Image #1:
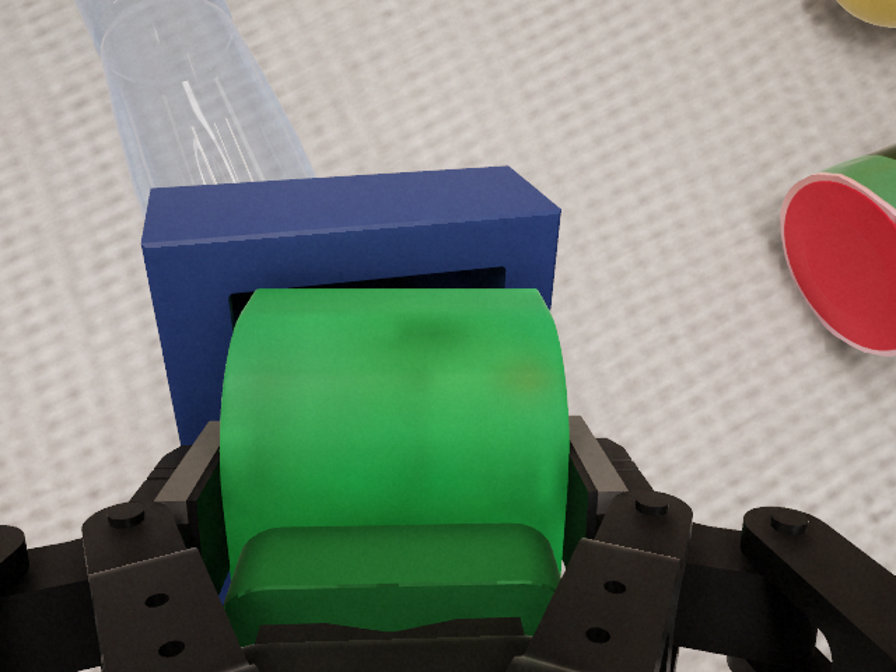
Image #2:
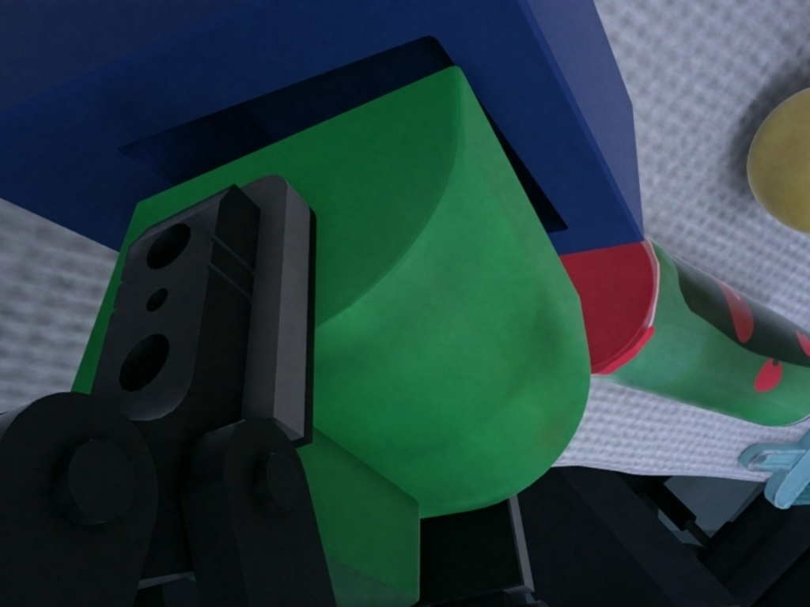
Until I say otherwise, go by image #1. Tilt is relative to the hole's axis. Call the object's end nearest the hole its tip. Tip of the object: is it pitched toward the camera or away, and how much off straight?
Away, 12°
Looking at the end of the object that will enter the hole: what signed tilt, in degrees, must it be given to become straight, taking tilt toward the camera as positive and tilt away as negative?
12°
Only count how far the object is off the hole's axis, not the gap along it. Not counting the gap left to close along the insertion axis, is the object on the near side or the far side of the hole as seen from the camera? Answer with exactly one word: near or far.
near
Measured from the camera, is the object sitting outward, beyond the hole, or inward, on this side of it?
Inward
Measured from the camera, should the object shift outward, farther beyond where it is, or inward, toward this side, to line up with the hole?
Outward
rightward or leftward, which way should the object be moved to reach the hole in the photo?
leftward
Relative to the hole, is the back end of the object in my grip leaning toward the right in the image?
No
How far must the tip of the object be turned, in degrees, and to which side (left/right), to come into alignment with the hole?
10 degrees, left
